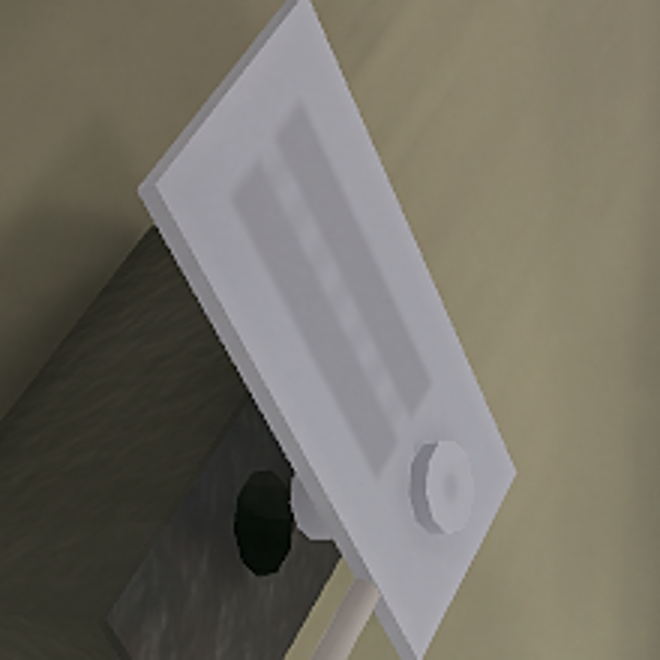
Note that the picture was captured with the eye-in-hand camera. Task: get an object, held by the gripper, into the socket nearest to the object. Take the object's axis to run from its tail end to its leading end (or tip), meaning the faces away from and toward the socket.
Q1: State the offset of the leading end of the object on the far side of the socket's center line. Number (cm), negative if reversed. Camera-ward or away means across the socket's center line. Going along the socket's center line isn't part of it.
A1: 0.21
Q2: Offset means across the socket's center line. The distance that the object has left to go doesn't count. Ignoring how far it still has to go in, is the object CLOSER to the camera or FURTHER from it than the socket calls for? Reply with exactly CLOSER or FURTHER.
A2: FURTHER
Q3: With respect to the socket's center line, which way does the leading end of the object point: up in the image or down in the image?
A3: Down
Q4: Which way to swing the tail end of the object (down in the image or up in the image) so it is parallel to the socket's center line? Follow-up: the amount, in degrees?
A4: 4° down
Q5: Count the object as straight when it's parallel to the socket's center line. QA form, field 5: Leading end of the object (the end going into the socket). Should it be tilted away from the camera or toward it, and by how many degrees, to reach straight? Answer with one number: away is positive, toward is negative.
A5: -3°
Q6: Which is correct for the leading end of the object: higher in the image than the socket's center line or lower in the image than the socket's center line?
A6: Higher
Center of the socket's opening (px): [264, 523]
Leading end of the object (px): [314, 499]
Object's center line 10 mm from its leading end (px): [427, 489]
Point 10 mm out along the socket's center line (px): [378, 524]
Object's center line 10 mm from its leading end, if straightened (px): [431, 498]
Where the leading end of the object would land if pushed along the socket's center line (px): [280, 499]
